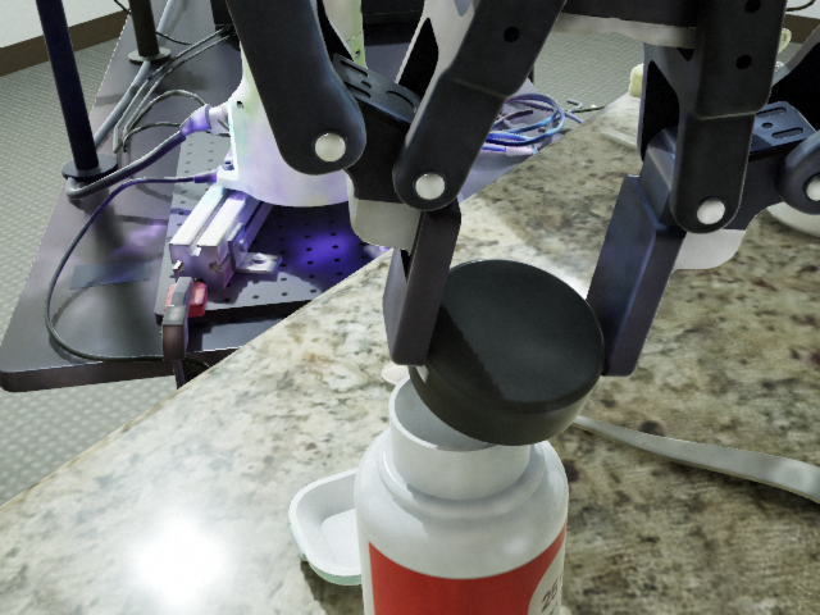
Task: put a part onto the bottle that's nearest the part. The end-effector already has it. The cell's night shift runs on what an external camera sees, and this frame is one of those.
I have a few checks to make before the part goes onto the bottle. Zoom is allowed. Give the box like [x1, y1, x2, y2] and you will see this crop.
[310, 220, 670, 580]
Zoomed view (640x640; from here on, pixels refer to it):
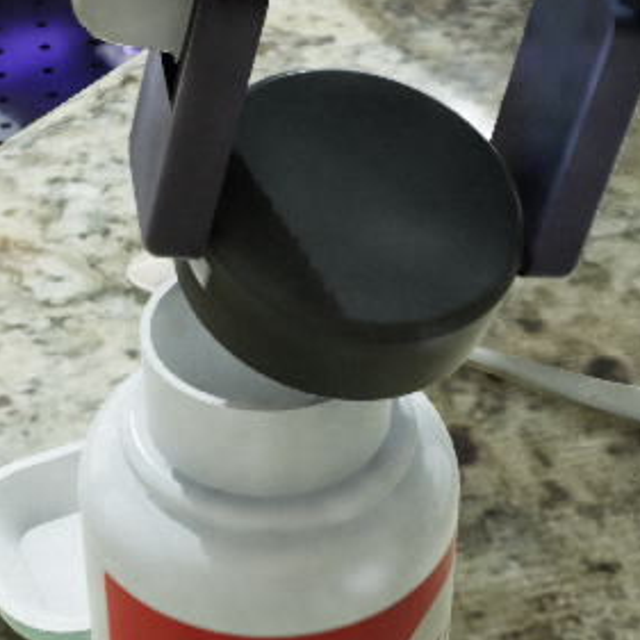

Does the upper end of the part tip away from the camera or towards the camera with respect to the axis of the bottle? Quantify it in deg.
towards, 15.8°

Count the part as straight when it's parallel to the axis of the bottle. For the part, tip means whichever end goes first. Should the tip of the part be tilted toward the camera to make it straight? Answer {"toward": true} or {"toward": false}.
{"toward": true}

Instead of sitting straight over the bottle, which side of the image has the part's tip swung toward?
Left

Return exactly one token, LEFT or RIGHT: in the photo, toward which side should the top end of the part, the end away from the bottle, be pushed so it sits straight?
LEFT

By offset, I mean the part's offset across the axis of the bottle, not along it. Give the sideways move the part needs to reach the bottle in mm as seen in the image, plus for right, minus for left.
-8.1 mm

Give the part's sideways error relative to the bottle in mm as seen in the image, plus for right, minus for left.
+8.1 mm

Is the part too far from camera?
Yes

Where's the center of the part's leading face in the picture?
(332, 262)

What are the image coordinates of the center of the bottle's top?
(265, 325)

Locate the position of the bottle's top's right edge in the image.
(394, 327)

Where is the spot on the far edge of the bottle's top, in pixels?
(268, 249)

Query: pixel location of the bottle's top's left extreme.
(138, 324)

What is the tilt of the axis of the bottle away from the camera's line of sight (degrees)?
50.7°

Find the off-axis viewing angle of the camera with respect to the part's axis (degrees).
39.3°

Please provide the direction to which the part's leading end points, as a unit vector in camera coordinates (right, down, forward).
[-0.17, 0.63, 0.75]

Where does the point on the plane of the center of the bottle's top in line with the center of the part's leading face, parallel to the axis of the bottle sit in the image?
(331, 321)
